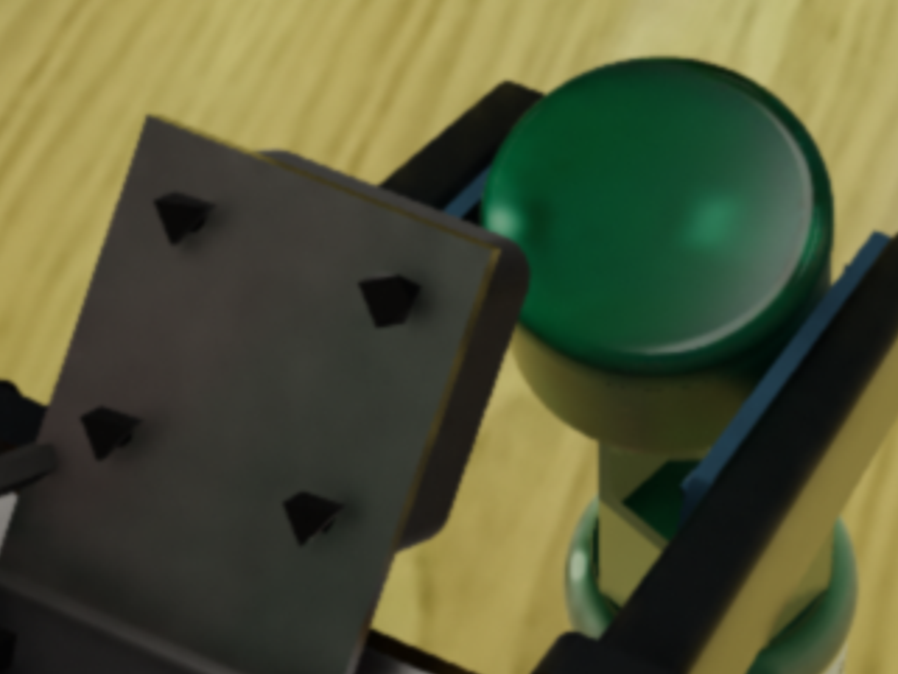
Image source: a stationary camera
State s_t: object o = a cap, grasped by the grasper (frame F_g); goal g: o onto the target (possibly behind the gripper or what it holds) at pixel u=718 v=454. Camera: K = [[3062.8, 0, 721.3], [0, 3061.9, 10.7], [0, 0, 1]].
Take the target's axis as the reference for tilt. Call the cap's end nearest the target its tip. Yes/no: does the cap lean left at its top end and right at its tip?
yes
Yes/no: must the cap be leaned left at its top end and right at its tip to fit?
no
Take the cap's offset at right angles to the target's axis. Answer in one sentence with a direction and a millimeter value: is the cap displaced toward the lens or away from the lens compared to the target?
It is displaced 2.7 mm toward the lens.
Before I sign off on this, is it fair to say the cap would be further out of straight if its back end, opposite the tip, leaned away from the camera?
No
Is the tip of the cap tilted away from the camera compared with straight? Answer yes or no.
yes
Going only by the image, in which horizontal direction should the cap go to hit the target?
Rightward
